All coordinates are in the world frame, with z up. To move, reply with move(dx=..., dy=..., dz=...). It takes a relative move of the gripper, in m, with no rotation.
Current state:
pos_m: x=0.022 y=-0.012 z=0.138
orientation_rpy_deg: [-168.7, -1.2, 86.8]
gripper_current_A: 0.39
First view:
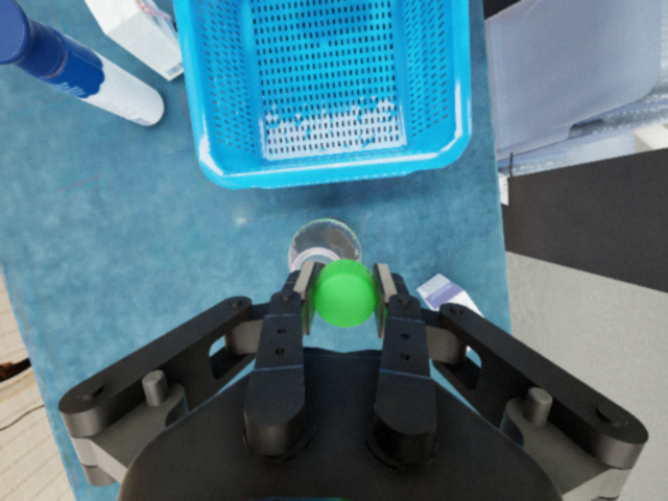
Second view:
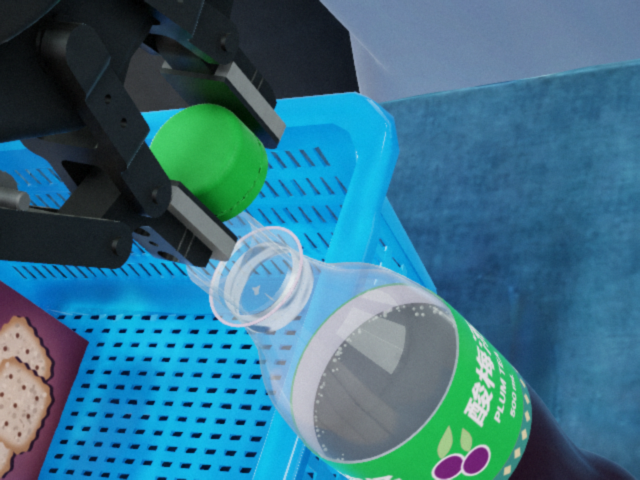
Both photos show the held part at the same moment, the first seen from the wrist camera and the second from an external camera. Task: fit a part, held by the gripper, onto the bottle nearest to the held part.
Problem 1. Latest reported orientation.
[-168.7, -1.2, 86.8]
